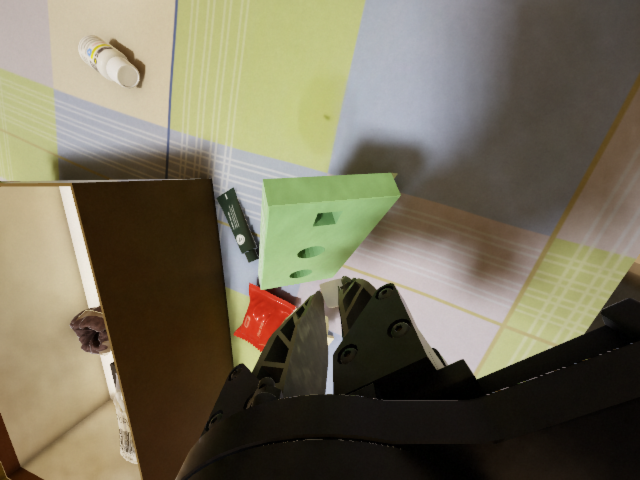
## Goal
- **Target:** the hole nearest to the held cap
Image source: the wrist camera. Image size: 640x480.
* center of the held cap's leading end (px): [332, 281]
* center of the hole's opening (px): [311, 252]
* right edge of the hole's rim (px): [325, 248]
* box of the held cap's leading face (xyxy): [319, 277, 345, 285]
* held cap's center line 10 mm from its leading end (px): [336, 299]
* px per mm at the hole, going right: 1.6
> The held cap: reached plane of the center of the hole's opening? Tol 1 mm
no
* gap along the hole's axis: 21 mm
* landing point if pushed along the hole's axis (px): [323, 248]
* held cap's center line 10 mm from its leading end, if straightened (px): [336, 298]
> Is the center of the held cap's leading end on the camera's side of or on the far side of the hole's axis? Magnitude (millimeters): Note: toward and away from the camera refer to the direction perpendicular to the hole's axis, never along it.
camera's side, 2 mm
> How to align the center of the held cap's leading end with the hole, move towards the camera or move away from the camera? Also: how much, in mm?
away, 2 mm
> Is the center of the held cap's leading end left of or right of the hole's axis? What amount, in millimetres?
right, 8 mm
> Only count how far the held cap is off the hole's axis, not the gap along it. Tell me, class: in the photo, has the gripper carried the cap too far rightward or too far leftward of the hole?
It has carried it too far rightward.
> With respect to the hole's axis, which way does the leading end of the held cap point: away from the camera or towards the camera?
towards
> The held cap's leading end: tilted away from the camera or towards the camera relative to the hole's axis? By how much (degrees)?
towards, 7.8 degrees
